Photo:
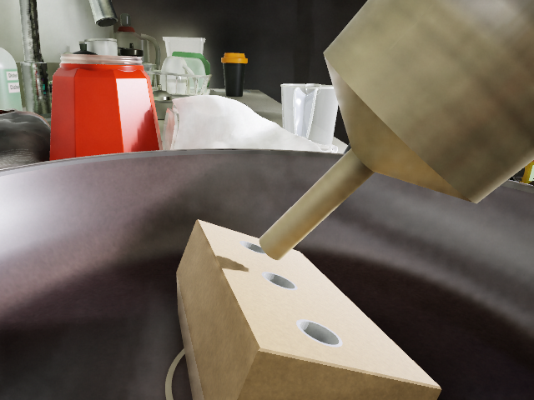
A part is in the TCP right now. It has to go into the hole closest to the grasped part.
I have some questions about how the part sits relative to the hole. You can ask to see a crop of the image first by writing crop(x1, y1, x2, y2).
crop(190, 140, 380, 330)
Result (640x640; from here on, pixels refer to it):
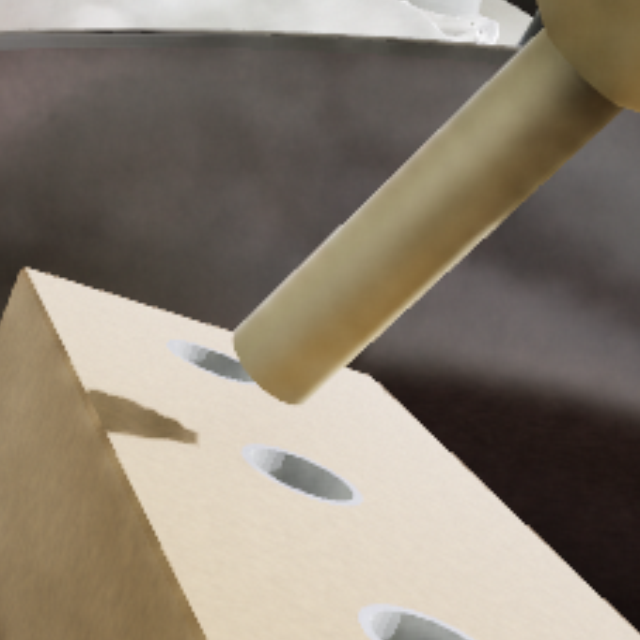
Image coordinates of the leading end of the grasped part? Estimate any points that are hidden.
[271, 364]
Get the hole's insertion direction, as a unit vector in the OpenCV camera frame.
[-0.37, 0.92, 0.11]
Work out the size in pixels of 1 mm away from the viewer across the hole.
2.8
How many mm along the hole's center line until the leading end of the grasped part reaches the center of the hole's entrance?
8.9 mm
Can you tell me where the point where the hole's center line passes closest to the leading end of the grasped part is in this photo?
[335, 393]
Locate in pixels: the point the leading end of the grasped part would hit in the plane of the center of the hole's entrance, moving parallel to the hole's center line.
[238, 445]
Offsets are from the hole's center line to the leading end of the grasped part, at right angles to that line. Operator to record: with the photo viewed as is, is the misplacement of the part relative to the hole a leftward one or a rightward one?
Leftward
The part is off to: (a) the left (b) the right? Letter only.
a
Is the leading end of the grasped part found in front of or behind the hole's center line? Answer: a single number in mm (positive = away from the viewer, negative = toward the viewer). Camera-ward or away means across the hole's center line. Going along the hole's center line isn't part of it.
0.7
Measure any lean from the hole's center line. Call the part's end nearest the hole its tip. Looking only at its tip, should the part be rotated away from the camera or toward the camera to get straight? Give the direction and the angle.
Toward the camera, 16°
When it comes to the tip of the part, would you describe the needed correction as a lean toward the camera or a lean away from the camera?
Toward
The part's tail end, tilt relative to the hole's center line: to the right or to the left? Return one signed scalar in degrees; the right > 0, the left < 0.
22
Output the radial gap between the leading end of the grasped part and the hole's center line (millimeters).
6.9 mm
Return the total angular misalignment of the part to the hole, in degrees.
27°
